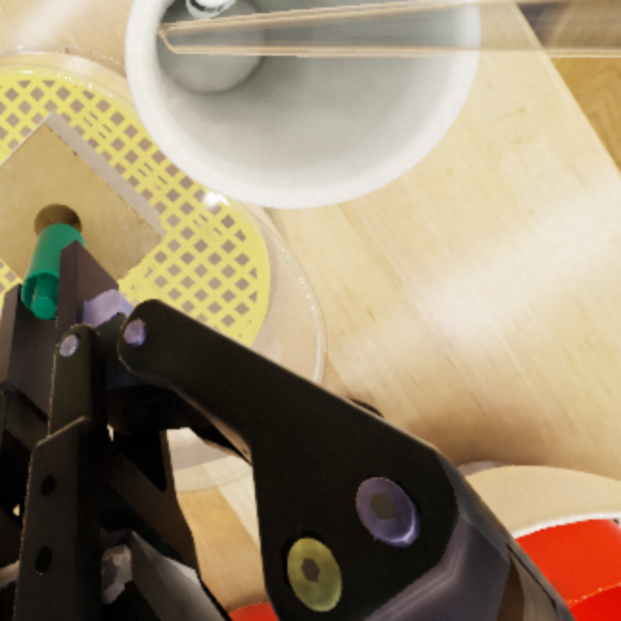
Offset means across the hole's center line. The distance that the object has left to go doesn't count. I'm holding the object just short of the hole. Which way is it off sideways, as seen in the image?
Right.

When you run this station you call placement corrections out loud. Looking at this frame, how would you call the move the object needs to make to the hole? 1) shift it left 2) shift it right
1
